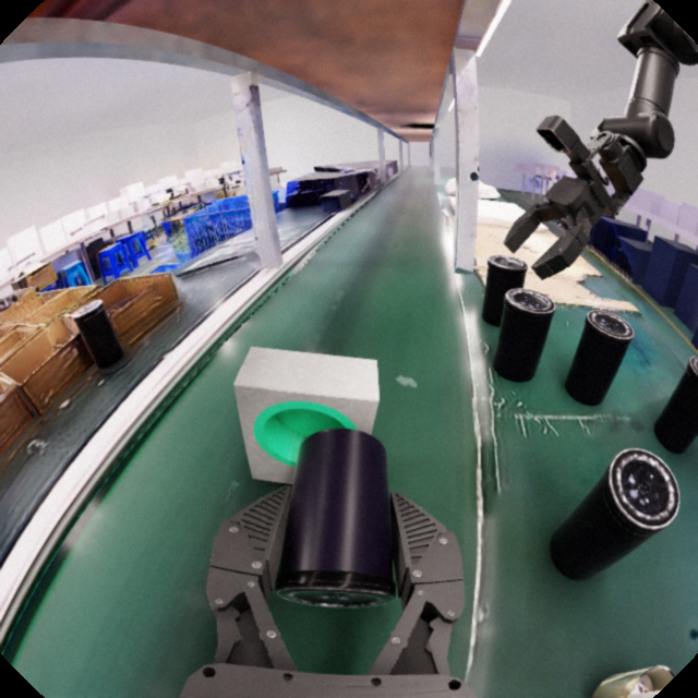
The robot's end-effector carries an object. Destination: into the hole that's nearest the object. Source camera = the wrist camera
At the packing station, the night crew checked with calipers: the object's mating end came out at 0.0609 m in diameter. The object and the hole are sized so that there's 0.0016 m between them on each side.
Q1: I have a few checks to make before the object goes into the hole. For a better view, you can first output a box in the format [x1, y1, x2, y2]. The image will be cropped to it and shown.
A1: [190, 330, 510, 650]
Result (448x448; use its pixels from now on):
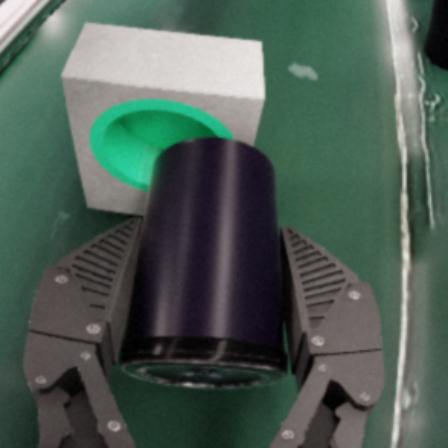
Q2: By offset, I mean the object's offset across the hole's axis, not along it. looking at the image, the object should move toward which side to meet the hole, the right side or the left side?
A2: the left side
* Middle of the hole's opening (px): (162, 153)
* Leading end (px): (213, 175)
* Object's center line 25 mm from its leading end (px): (211, 219)
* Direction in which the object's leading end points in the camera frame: [0.03, -0.58, 0.81]
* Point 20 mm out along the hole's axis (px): (157, 184)
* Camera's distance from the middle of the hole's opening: 23.2 cm
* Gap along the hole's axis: 12.7 mm
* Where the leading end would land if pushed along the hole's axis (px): (214, 156)
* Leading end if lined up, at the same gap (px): (159, 172)
